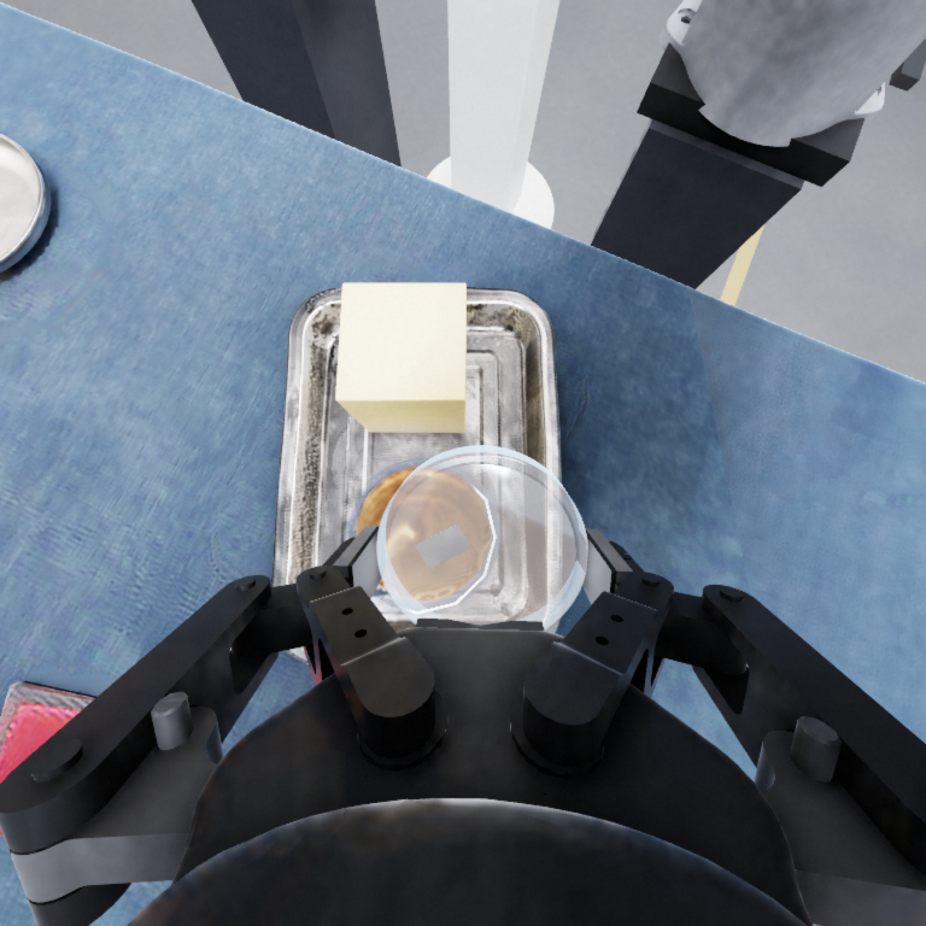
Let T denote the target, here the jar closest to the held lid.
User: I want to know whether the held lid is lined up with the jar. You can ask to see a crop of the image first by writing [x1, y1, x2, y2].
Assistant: [230, 300, 730, 800]
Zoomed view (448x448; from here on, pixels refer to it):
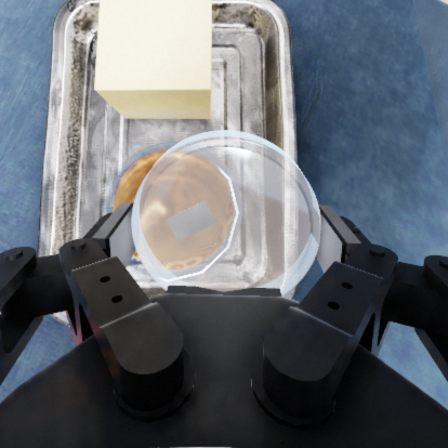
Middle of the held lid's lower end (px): (224, 215)
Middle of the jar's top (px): (171, 211)
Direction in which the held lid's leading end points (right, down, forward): [0.06, -0.21, 0.97]
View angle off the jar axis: 7°
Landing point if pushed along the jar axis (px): (221, 212)
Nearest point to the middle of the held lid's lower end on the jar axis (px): (165, 214)

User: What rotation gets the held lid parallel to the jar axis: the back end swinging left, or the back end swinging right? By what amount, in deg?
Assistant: Right, 5°

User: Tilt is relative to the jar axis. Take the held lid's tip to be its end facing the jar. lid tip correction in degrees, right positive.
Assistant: -5

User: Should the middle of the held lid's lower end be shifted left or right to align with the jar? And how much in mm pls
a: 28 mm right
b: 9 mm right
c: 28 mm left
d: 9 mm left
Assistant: c

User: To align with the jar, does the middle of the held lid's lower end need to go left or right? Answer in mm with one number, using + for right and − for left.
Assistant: -28

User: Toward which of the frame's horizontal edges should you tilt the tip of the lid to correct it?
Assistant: Toward the bottom edge

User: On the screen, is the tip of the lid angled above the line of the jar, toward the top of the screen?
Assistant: Yes
